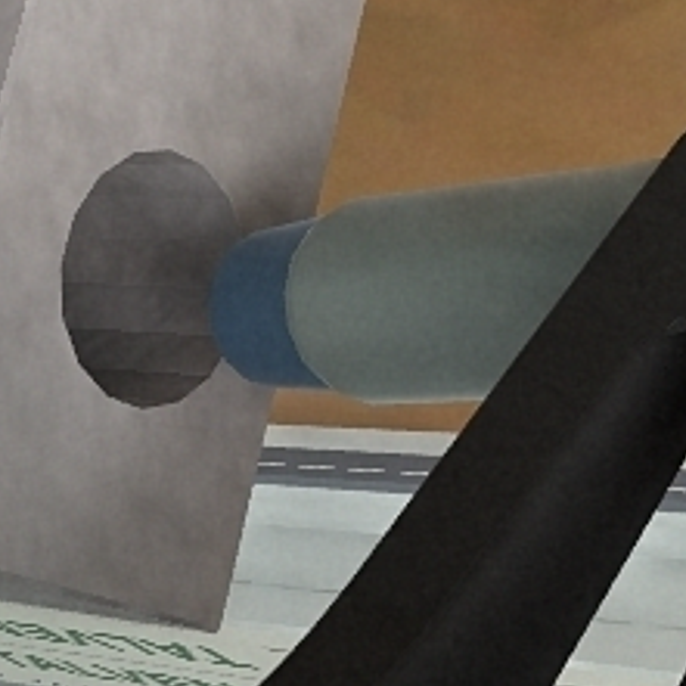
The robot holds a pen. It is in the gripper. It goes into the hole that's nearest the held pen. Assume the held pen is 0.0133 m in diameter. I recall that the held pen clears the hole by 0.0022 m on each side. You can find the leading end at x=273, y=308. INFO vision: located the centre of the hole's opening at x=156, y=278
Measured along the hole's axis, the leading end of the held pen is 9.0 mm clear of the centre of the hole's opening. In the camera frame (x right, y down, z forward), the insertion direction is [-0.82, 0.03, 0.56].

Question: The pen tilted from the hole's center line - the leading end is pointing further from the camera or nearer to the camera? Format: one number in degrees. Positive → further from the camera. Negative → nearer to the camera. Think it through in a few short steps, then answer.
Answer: If it were straight, the pen would be seen about 48° from end-on
It's seen about 37° from end-on
Its back end leans 48 - 37 = 11° nearer to the camera, so its leading end points further from the camera
Final answer: 11
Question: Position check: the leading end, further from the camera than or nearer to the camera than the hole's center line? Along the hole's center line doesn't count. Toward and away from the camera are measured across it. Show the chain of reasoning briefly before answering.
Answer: Leading end at x=273, y=308, hole at x=156, y=278
Gap along the axis ≈ 9.0 mm
Pushed straight in, it lands at x=178, y=303
Its miss has a component of 23.2 px further from the camera
Scale that way ≈ 10.1 px/mm
Offset = 23.2 / 10.1 = 2.3 mm
Final answer: further
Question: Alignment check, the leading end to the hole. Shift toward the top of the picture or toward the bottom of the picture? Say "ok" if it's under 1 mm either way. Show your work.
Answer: Leading end at x=273, y=308, hole at x=156, y=278
Gap along the axis ≈ 9.0 mm
Pushed straight in, it lands at x=178, y=303
Its miss has a component of 24.2 px toward the bottom of the picture
Scale that way ≈ 14.34 px/mm
Offset = 24.2 / 14.34 = 1.7 mm
Final answer: up
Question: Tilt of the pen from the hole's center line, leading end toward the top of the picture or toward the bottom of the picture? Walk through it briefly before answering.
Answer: Leading end at x=273, y=308
20 mm back along its center line: x=468, y=291
If it were straight, that would be at x=509, y=319
The difference has a component of 26.3 px toward the top of the picture
At about 15.97 px/mm, that's 26.3 / 15.97 = 1.6 mm
Its back end leans asin(1.6 / 20) = 5° that way, so its leading end points toward the bottom of the picture
Final answer: down
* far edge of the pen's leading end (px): x=337, y=309
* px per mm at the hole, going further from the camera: 10.2
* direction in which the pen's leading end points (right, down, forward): [-0.70, 0.13, 0.70]
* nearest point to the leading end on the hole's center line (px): x=252, y=282
